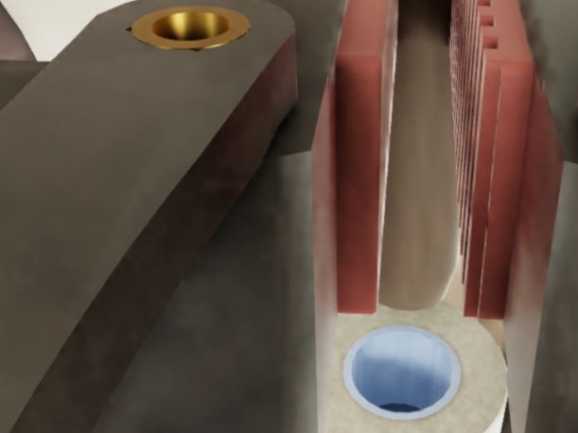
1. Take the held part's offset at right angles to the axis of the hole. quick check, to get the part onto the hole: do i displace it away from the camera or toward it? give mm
toward the camera, 2.0 mm

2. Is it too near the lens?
No

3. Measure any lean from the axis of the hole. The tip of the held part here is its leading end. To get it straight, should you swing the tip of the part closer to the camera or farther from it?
farther
